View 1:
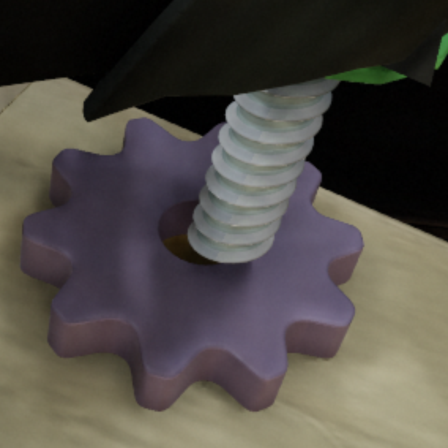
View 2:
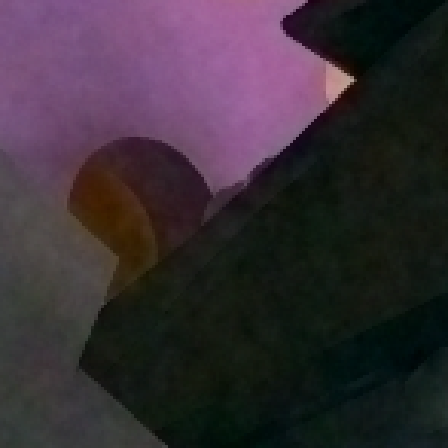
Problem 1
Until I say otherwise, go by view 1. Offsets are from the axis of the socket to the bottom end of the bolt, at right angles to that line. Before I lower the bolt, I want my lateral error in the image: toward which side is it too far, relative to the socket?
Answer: The right.
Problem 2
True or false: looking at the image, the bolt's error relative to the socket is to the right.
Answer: True
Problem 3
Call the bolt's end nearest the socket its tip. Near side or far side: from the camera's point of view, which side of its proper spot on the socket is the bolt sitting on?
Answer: Near side
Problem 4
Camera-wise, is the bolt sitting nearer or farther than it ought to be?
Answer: nearer
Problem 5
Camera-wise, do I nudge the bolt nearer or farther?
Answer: farther
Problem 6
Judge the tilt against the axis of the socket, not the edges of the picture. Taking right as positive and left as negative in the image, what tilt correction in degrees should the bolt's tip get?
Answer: 2.7°
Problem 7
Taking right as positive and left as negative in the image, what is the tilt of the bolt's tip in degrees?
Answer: -2.7°
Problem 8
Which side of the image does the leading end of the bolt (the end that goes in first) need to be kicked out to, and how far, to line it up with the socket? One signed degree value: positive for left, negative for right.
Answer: -2.7°
